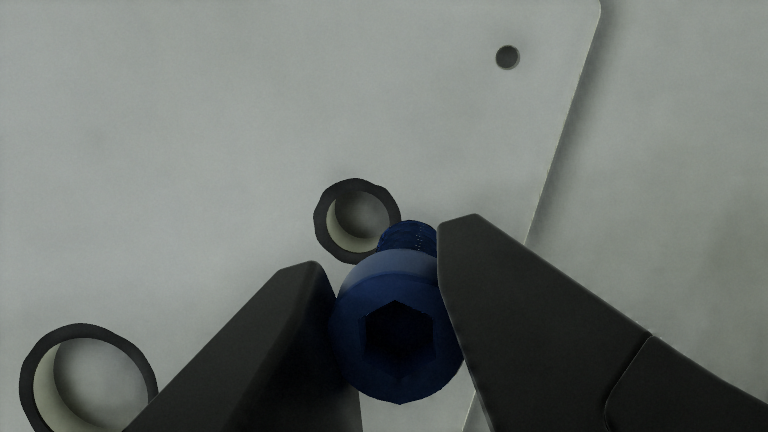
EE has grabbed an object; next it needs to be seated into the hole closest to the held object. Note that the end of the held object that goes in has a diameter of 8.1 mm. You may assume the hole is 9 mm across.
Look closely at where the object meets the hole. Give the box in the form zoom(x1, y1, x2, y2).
zoom(260, 80, 590, 410)
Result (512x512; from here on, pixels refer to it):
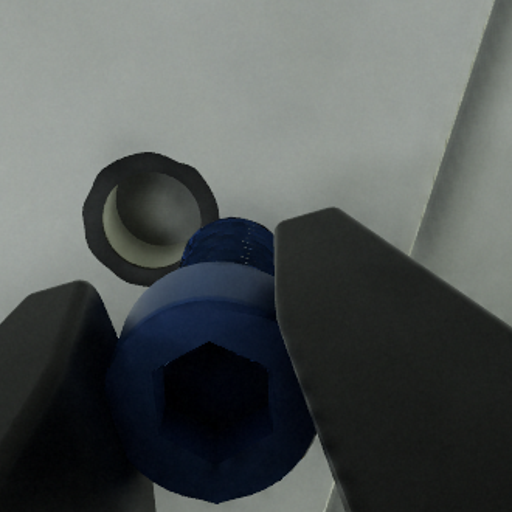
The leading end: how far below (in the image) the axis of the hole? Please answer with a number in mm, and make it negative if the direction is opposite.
-1.1
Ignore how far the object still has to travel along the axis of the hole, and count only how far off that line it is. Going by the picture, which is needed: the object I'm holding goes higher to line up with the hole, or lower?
lower
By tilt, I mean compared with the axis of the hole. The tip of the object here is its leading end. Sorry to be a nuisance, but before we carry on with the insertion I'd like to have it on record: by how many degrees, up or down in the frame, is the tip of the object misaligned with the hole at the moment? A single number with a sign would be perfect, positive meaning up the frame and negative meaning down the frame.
+2°
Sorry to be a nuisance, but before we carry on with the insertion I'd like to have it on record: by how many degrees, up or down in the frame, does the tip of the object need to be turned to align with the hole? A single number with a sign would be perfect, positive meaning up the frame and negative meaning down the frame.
-2°
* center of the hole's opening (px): (151, 221)
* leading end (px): (233, 266)
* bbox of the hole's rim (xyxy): [101, 171, 200, 269]
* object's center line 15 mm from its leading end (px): (223, 330)
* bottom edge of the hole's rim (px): (151, 270)
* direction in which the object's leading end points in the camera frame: [0.07, -0.24, 0.97]
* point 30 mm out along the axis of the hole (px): (104, 309)
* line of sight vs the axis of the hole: 14 degrees
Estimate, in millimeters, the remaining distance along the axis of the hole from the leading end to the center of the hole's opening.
Can't tell exactly when looking along the axis: roughly 15 to 30 mm. A side view would settle it.
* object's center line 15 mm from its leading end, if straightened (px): (221, 321)
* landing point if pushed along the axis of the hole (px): (246, 211)
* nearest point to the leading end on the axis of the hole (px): (121, 278)
